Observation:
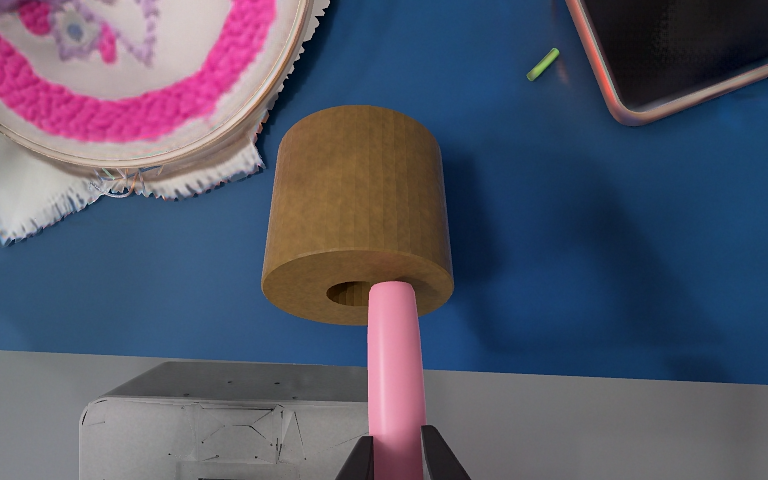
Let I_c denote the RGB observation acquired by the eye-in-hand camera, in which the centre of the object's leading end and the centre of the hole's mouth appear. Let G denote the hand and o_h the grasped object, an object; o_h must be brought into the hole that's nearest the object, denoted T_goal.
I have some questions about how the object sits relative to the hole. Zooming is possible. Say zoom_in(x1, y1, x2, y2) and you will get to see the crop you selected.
zoom_in(180, 90, 570, 480)
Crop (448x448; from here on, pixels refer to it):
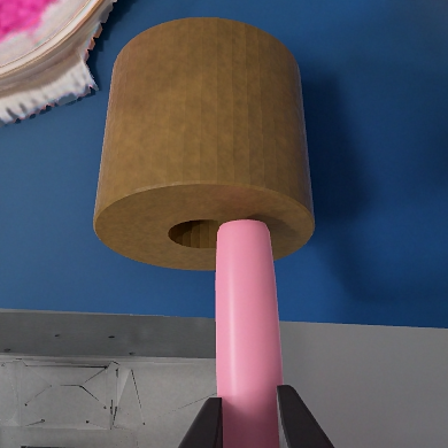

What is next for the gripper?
Swing the object's back end 8 deg to the near side, pivoting on its leading end. Move the object 9 mm left and 13 mm to the far side. Then push it straight in.
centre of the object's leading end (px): (243, 226)
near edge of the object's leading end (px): (244, 218)
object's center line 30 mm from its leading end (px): (249, 367)
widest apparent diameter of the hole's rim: 74 px
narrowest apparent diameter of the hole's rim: 29 px
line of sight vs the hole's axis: 67 deg
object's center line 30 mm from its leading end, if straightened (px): (246, 365)
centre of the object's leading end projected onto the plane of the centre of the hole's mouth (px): (242, 211)
